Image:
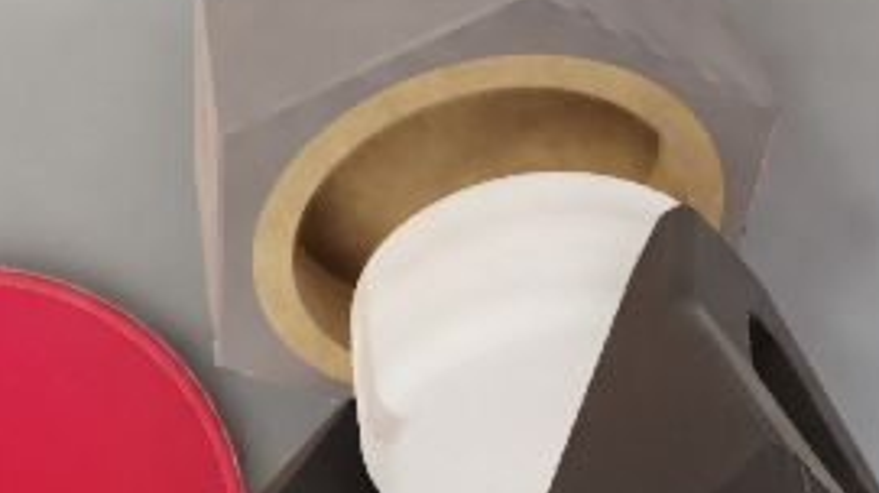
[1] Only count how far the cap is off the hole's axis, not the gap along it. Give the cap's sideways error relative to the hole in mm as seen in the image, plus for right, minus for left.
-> +3 mm
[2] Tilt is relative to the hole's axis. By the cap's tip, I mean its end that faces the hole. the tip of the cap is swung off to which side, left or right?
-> right
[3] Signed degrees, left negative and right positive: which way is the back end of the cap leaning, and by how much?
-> -8°
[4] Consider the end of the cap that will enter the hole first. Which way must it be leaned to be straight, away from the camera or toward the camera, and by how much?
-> Toward the camera, 2°
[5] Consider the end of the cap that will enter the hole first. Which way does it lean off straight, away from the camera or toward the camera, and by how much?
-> Away from the camera, 2°
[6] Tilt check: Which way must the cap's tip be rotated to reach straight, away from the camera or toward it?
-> The tip must be rotated 2° toward the camera.
